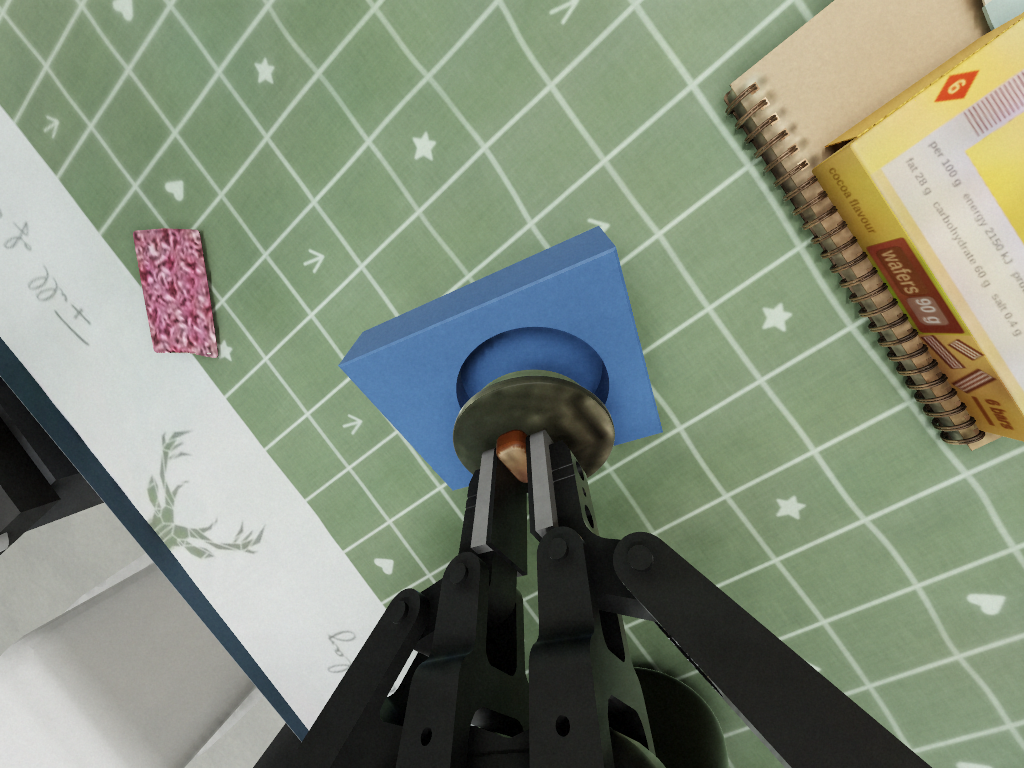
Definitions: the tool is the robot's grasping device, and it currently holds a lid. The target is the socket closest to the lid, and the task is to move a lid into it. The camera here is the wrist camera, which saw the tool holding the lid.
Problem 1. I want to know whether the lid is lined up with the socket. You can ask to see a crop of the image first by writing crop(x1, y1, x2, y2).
crop(390, 200, 670, 480)
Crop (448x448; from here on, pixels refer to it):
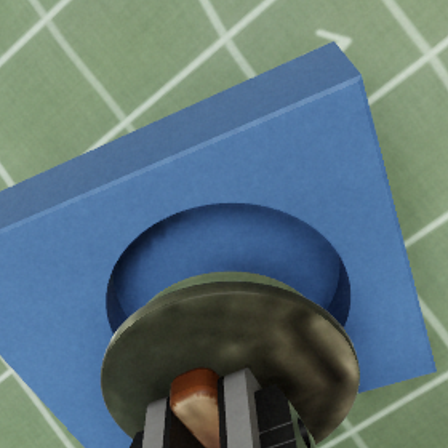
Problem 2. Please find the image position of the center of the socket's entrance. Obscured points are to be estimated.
(227, 311)
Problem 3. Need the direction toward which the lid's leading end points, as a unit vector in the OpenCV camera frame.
[0.02, -0.61, 0.79]
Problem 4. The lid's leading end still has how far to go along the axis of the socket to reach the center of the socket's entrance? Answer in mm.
10 mm
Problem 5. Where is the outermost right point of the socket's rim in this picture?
(350, 304)
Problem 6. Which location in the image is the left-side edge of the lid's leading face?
(130, 355)
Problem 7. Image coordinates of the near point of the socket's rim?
(221, 203)
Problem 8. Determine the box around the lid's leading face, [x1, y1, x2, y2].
[129, 270, 326, 415]
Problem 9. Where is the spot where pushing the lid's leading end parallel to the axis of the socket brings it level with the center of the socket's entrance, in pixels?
(225, 323)
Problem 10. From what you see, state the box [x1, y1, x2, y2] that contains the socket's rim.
[105, 203, 350, 393]
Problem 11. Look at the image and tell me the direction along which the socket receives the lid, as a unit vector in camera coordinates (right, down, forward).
[0.01, -0.61, 0.79]
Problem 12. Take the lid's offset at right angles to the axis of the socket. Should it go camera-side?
Yes.
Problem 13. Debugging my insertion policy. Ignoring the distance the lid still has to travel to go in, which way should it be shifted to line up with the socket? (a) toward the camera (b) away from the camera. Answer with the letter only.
a
